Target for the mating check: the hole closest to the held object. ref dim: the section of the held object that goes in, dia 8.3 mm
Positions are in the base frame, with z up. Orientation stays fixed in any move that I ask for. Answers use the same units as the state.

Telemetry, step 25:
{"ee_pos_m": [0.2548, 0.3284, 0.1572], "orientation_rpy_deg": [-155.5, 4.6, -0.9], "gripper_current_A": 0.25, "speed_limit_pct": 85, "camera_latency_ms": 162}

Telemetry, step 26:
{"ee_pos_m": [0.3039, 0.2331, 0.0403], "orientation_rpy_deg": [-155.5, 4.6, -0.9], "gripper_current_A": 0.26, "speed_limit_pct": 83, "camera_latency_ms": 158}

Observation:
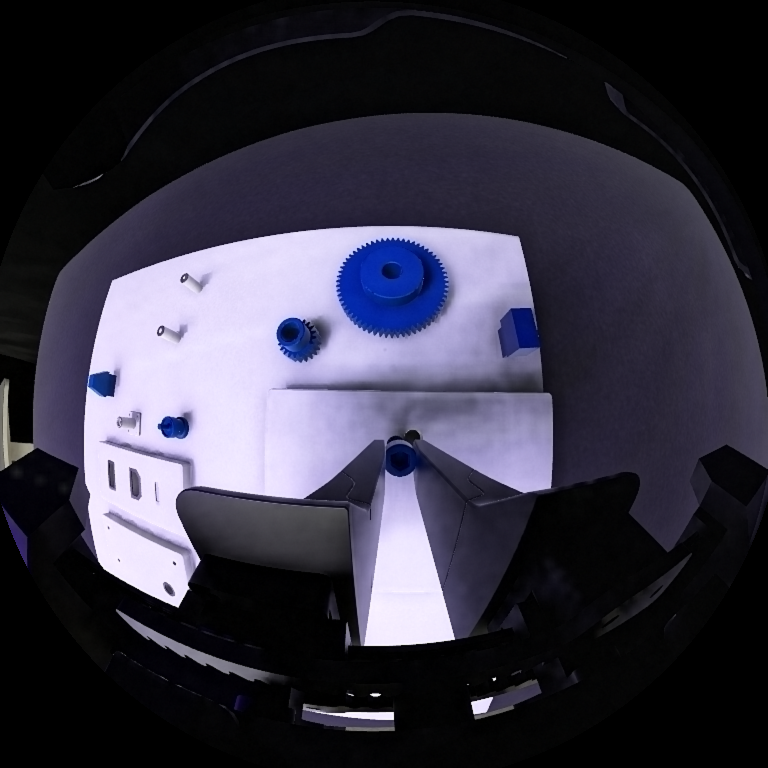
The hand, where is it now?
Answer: [0.3039, 0.2331, 0.0403]
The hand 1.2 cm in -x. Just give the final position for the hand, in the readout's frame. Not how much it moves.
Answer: [0.2919, 0.2331, 0.0403]
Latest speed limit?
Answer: 83%
